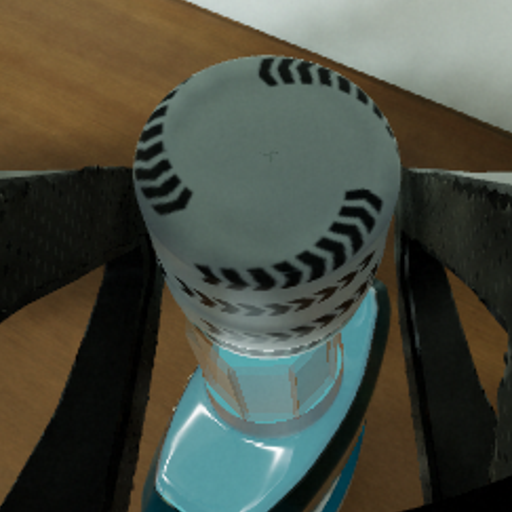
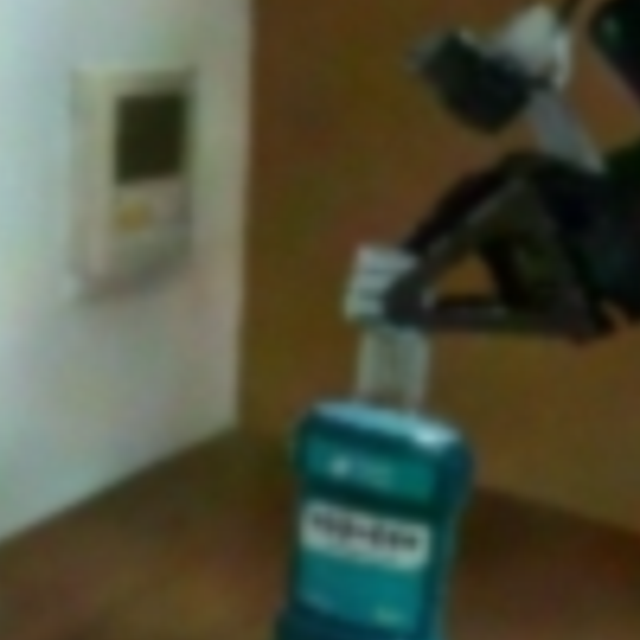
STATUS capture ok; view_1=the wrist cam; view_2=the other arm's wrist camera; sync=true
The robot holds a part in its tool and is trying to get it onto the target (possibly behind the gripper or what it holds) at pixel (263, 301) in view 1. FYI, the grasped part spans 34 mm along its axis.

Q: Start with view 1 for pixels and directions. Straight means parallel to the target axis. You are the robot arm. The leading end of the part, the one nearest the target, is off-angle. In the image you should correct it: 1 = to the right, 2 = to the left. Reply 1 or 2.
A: 1
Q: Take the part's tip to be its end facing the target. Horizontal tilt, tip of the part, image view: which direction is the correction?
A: Right
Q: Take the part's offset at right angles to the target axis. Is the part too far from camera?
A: Yes
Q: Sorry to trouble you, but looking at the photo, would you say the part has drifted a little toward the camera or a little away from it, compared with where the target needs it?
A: away
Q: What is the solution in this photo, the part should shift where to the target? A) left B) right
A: A
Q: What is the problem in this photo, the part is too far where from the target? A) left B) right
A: B
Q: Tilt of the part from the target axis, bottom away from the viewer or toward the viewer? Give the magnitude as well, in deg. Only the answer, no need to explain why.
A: Away, 9 degrees
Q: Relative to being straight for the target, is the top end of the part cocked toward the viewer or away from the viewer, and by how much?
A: Toward the viewer, 9°
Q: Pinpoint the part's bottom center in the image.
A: (272, 261)
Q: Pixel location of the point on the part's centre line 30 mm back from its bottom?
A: (270, 170)
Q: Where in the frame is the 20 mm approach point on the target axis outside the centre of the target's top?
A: (251, 237)
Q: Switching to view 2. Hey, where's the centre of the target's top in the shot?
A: (396, 338)
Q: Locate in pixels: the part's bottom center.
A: (383, 328)
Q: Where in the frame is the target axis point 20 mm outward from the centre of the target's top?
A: (401, 293)
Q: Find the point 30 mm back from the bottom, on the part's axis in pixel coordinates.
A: (399, 262)
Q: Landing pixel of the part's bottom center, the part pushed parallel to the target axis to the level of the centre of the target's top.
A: (382, 335)
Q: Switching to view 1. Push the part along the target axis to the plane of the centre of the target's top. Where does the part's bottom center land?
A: (273, 272)
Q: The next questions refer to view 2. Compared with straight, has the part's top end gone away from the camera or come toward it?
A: Away
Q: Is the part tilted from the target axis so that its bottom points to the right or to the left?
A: Left
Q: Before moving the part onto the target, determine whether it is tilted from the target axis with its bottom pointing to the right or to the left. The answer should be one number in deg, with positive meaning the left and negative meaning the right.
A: 7
